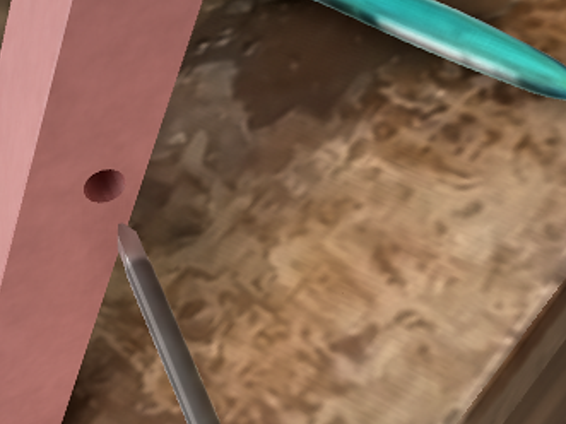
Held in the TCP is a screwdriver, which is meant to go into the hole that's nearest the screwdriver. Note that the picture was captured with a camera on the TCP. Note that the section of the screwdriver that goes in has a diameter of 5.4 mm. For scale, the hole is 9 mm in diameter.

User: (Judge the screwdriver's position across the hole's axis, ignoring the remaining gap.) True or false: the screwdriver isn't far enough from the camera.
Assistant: False

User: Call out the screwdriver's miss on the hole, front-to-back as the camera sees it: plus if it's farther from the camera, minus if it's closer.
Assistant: +3 mm

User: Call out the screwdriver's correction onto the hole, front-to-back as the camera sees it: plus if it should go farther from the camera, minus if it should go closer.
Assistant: -3 mm

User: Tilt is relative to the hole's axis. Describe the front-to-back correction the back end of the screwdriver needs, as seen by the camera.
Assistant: Leaning away from the camera
